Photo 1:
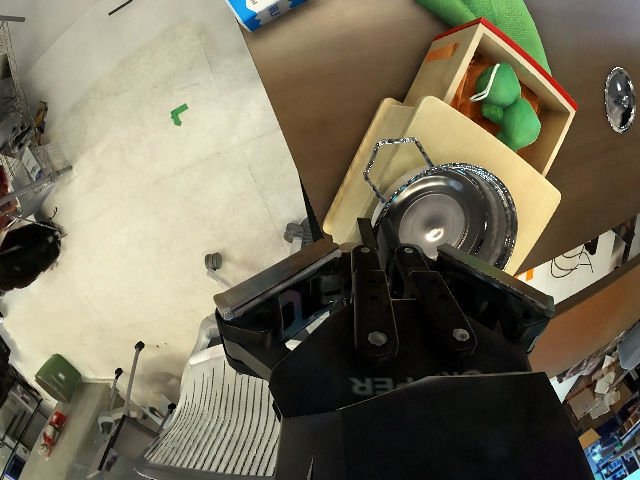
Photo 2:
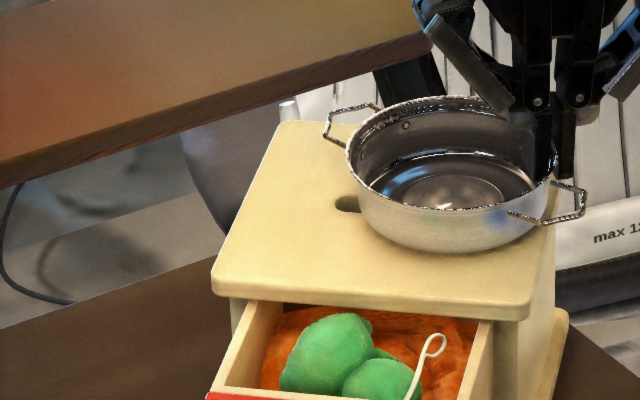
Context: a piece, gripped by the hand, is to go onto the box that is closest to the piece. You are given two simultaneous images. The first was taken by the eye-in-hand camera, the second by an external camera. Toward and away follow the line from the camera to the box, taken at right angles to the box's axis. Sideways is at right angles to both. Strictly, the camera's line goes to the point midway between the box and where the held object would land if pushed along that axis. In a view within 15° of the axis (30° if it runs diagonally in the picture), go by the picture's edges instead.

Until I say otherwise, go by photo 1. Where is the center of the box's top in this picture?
x=459, y=240
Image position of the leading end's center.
x=432, y=228
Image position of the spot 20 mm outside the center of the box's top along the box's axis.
x=471, y=253
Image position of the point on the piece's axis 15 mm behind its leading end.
x=441, y=237
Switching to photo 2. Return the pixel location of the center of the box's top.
x=396, y=205
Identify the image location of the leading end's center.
x=452, y=204
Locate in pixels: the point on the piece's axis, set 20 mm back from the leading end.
x=452, y=168
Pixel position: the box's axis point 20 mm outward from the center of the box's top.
x=395, y=168
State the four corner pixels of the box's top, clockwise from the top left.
x=280, y=118, x=572, y=139, x=528, y=304, x=206, y=276
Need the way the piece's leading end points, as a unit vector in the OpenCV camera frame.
[0.04, 0.83, 0.55]
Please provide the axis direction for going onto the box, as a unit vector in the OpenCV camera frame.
[0.04, 0.86, 0.51]
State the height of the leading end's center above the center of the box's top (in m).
0.003 m
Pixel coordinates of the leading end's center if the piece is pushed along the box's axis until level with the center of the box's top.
x=452, y=209
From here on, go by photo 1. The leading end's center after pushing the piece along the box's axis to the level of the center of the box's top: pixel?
x=431, y=226
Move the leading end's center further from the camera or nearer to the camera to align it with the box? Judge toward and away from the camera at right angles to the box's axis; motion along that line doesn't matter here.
further
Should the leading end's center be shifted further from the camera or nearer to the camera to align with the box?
further
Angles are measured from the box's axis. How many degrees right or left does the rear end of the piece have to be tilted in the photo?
2° left.
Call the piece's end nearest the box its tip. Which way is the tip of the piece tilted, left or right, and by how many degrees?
Left, 2 degrees
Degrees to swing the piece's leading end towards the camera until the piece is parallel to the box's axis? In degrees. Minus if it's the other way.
1
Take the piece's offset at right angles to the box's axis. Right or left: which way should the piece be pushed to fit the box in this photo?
It should be pushed to the right.
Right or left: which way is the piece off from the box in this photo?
It's off to the left.
